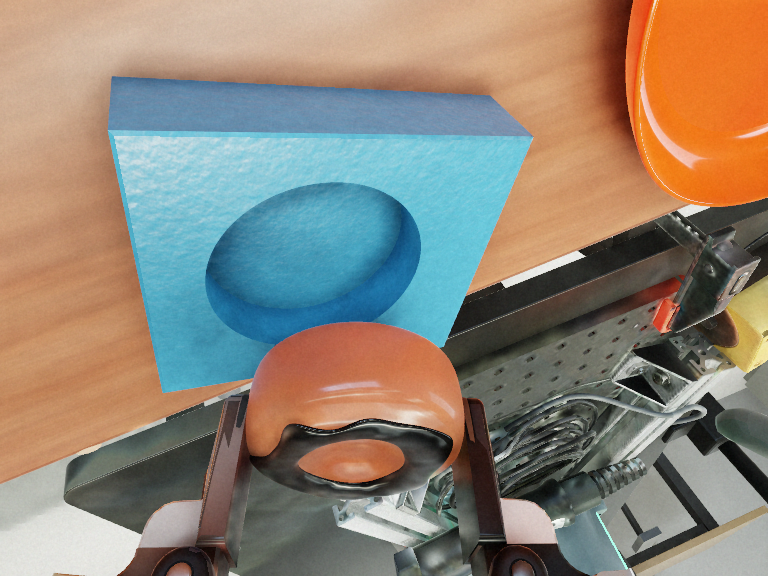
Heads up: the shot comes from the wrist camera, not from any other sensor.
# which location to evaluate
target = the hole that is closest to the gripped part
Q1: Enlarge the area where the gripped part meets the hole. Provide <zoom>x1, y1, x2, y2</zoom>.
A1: <zoom>40, 30, 500, 490</zoom>
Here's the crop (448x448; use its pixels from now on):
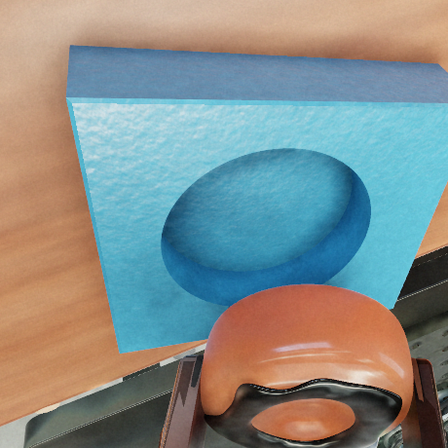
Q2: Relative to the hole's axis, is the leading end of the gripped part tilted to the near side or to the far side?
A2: far side
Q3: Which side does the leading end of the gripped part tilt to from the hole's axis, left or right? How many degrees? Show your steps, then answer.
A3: Leading end at (308, 342)
20 mm back along its center line: (307, 403)
If it were straight, that would be at (329, 400)
The difference has a component of 21.3 px left
At about 3.62 px/mm, that's 21.3 / 3.62 = 5.9 mm
Its tail end leans asin(5.9 / 20) = 17° that way, so its leading end points right
Answer: 17 degrees right
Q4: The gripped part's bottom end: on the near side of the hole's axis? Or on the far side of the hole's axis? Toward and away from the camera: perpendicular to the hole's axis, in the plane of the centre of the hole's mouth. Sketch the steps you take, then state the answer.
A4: Leading end at (308, 342), hole at (272, 238)
Gap along the axis ≈ 19.8 mm
Pushed straight in, it lands at (291, 293)
Its miss has a component of 57.5 px to the far side
Scale that way ≈ 2.08 px/mm
Offset = 57.5 / 2.08 = 27.6 mm
Answer: far side
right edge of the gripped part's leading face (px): (402, 331)
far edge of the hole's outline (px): (294, 298)
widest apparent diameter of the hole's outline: 215 px
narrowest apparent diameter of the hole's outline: 150 px
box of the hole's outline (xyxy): [160, 148, 371, 307]
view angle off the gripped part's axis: 57 degrees
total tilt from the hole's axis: 18 degrees
